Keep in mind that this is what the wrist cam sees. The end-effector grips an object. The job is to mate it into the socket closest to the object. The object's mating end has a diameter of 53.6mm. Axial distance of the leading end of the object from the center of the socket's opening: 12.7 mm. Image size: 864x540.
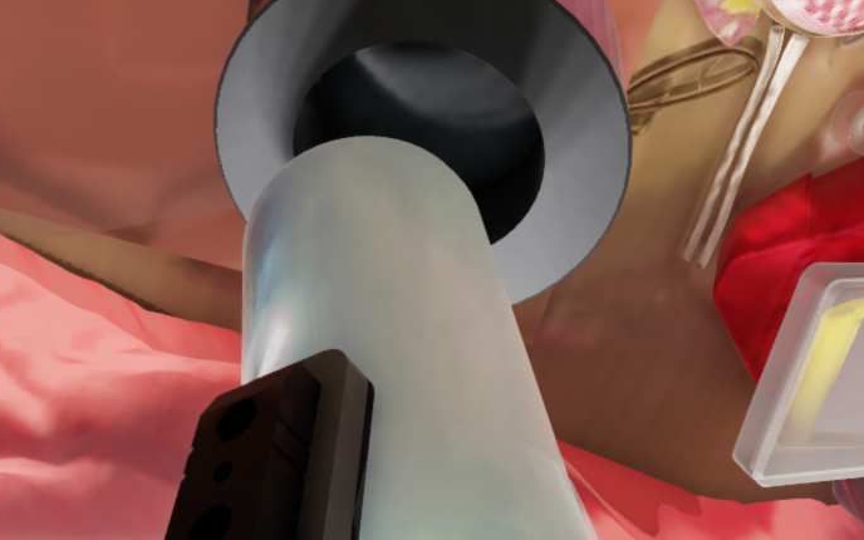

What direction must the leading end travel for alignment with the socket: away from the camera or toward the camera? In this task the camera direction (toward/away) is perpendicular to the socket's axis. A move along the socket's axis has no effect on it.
Toward
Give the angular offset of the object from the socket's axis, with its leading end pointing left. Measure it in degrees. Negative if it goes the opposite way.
13
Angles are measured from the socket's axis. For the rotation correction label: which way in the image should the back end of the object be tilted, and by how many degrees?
Left, 13°
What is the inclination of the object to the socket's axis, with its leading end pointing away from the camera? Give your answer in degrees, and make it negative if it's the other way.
7
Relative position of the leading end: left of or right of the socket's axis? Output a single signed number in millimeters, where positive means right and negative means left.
-7.5
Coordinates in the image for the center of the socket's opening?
[416, 159]
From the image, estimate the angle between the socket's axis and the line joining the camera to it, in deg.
31
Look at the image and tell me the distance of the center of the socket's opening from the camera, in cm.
21.6 cm
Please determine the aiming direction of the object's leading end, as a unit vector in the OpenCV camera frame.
[-0.11, -0.53, 0.84]
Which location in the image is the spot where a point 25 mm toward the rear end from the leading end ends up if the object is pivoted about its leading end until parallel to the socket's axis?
[342, 304]
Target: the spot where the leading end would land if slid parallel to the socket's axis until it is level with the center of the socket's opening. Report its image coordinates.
[371, 205]
